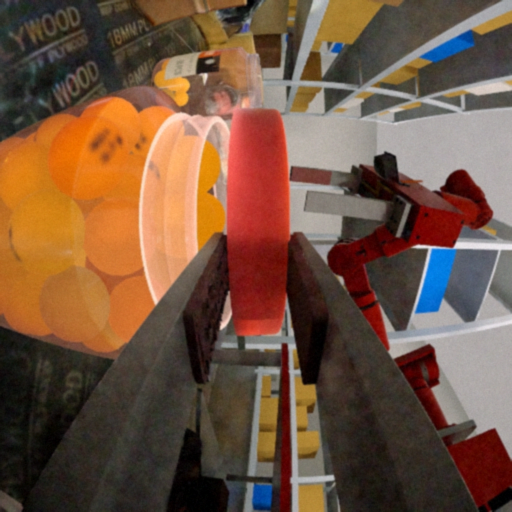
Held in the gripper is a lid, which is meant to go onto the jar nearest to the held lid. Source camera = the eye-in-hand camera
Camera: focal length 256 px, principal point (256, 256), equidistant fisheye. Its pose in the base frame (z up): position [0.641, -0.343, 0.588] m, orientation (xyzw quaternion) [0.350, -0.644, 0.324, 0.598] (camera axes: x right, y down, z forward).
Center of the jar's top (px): (226, 222)
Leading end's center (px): (239, 221)
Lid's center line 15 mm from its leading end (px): (265, 221)
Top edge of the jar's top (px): (226, 122)
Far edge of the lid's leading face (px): (244, 221)
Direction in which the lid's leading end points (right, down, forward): [-1.00, 0.00, 0.00]
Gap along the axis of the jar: 8 mm
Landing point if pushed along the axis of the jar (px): (225, 222)
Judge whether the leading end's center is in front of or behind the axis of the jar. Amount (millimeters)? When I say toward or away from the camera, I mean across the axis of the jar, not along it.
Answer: Can't tell exactly from this view: probably between 4 mm in front and 9 mm behind. A closer look or another angle would help.
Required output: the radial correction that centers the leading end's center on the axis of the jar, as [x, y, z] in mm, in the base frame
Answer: [-1.3, -1.9, 0.0]
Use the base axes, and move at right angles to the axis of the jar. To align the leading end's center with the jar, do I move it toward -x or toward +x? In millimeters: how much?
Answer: -x, 1 mm
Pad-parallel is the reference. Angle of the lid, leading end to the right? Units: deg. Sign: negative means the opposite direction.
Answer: -89
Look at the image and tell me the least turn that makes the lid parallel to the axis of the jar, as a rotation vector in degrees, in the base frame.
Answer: [-4, 2, 0]
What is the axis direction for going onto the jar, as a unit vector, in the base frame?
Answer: [0.00, 0.00, -1.00]
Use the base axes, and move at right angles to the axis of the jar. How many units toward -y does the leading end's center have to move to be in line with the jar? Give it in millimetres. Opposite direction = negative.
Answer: 2
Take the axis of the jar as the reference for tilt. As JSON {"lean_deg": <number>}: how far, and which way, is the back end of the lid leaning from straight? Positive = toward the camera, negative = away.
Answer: {"lean_deg": -4}
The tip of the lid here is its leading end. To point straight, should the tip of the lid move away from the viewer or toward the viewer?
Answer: away
